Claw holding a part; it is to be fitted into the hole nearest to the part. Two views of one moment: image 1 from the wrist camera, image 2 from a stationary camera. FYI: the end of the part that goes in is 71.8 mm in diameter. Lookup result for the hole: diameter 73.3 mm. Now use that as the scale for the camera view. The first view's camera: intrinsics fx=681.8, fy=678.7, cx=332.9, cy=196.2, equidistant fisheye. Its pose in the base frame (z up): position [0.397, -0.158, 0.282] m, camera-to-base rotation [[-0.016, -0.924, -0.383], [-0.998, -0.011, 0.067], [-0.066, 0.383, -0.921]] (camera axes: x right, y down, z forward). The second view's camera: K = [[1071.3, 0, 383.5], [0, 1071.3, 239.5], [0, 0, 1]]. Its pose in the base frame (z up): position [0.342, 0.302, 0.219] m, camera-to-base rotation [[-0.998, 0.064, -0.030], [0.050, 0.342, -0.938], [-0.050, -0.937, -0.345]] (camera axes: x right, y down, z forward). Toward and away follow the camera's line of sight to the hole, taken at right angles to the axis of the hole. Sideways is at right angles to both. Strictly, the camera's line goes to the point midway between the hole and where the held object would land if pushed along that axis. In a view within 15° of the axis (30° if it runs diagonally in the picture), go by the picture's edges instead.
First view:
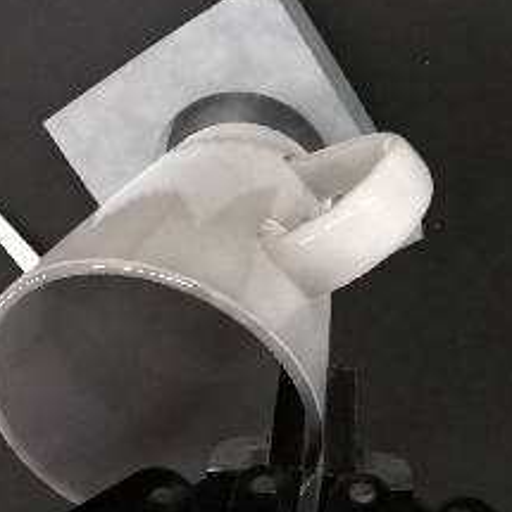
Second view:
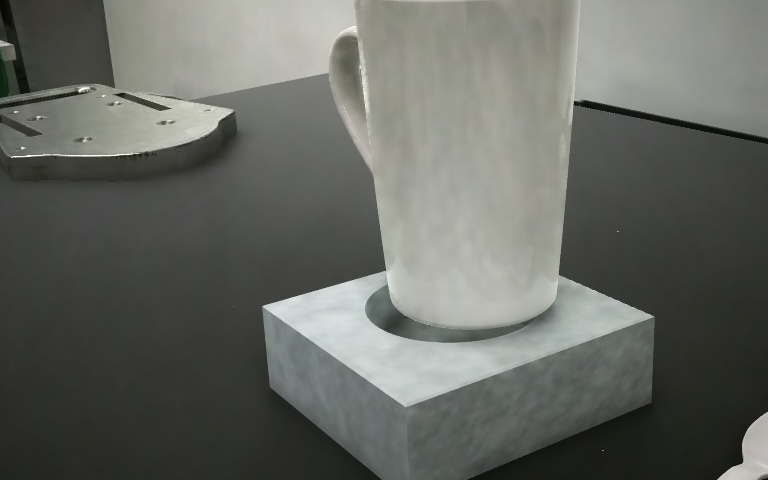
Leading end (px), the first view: (243, 205)
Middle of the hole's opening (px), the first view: (241, 182)
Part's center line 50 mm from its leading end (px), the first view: (213, 265)
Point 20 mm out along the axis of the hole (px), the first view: (231, 202)
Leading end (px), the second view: (472, 294)
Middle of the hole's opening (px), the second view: (452, 304)
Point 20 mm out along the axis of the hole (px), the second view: (451, 259)
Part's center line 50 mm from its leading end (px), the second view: (469, 180)
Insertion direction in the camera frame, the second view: [0.05, 0.94, 0.34]
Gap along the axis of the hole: 3.1 mm
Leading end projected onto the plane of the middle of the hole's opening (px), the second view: (472, 301)
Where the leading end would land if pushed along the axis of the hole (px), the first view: (245, 202)

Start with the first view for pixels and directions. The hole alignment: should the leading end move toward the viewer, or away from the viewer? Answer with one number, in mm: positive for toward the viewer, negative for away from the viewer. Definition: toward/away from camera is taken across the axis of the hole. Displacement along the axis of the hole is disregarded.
7.0

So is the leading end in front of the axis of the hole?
No

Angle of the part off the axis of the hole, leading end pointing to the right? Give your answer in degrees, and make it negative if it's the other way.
1

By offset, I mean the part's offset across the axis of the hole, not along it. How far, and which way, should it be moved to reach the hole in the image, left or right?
4.8 mm left

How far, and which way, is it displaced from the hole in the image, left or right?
4.8 mm right

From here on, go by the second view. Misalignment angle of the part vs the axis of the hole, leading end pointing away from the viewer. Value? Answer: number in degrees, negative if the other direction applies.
1

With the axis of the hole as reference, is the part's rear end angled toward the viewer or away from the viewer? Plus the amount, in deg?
Toward, 1 degree
